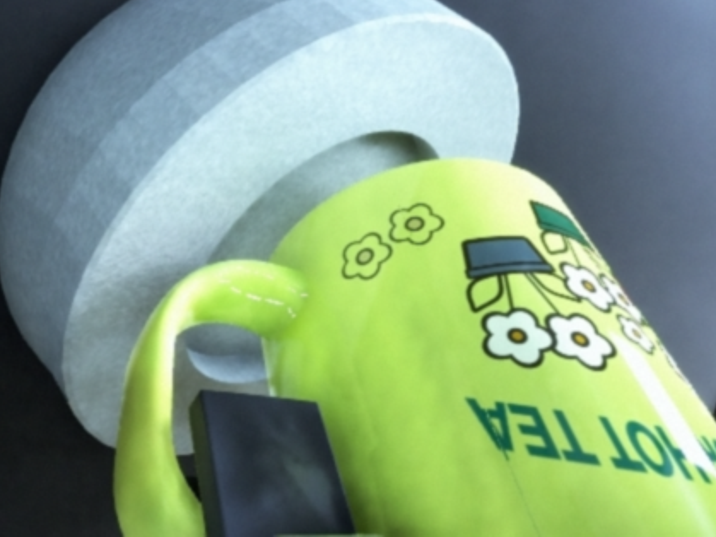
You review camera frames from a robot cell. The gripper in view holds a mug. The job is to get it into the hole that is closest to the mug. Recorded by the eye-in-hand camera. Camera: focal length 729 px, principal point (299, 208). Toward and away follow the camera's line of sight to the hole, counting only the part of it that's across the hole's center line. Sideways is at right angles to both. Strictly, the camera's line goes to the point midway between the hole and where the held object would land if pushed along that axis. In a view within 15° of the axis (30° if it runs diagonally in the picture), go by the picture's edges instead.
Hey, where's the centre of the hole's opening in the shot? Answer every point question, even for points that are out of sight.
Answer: (324, 266)
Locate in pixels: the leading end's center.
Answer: (414, 281)
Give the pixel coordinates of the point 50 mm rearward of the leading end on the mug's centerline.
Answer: (485, 457)
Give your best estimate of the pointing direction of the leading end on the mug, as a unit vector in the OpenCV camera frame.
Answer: [-0.18, -0.67, 0.72]
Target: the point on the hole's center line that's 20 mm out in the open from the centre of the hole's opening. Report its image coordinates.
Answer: (371, 315)
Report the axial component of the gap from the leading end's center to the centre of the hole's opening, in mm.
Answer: 21.3 mm
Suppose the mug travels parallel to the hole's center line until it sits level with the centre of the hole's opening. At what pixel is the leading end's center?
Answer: (363, 231)
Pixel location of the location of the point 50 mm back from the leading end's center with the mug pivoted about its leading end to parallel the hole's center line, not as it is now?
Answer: (566, 427)
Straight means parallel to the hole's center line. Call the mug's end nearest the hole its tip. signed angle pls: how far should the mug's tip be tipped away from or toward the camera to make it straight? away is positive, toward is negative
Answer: -16°
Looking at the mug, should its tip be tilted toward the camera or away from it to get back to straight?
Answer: toward
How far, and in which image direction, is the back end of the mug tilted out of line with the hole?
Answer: 20° to the left
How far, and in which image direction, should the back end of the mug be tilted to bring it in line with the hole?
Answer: 20° to the right
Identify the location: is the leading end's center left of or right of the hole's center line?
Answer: right
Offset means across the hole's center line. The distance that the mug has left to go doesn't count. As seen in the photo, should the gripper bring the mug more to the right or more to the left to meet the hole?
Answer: It should bring it more to the left.
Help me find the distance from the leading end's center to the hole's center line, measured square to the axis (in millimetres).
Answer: 14.3 mm
